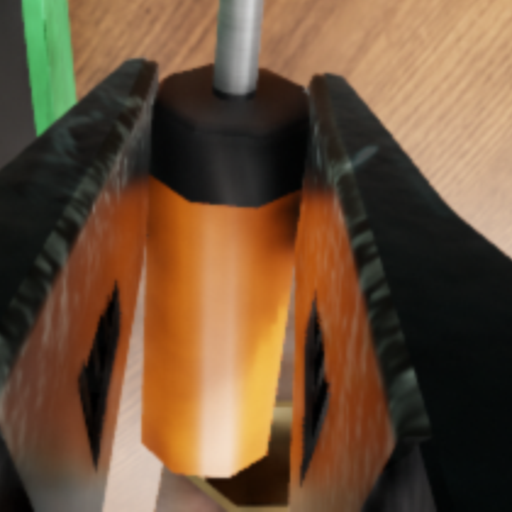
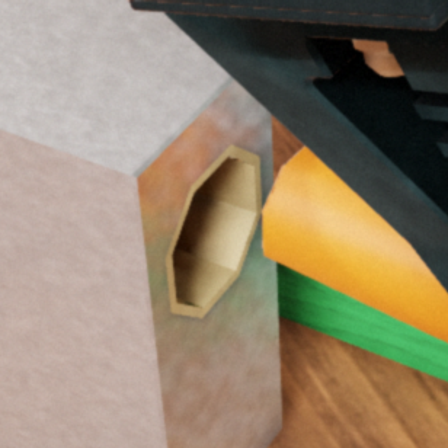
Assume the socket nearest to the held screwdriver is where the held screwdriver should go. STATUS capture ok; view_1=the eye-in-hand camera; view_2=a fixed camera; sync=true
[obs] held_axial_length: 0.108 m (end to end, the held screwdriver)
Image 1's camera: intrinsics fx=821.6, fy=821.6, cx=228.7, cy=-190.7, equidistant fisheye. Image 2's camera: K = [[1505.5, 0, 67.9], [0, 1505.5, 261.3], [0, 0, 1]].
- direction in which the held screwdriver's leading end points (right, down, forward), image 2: [-0.75, -0.39, 0.54]
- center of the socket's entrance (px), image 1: (269, 454)
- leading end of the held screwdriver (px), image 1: (205, 436)
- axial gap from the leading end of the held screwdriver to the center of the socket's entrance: 7.6 mm
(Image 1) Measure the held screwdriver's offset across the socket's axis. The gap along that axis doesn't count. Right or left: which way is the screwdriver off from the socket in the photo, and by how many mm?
Left, 9.5 mm
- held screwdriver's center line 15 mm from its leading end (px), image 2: (387, 238)
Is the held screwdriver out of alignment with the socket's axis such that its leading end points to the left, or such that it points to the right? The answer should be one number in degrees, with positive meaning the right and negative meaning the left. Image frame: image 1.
-5.7
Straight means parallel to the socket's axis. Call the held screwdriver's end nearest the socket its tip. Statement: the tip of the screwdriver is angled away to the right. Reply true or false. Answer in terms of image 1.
false
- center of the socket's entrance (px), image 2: (216, 233)
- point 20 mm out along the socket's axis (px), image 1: (268, 372)
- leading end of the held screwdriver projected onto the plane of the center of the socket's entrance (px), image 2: (249, 182)
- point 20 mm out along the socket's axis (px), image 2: (342, 279)
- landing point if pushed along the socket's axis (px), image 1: (207, 465)
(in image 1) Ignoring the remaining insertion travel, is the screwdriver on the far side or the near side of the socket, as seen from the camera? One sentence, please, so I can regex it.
It is on the near side.
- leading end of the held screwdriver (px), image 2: (295, 198)
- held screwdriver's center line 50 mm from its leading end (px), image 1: (228, 166)
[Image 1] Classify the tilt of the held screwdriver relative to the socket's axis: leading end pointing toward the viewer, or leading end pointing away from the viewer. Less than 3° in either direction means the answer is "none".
none
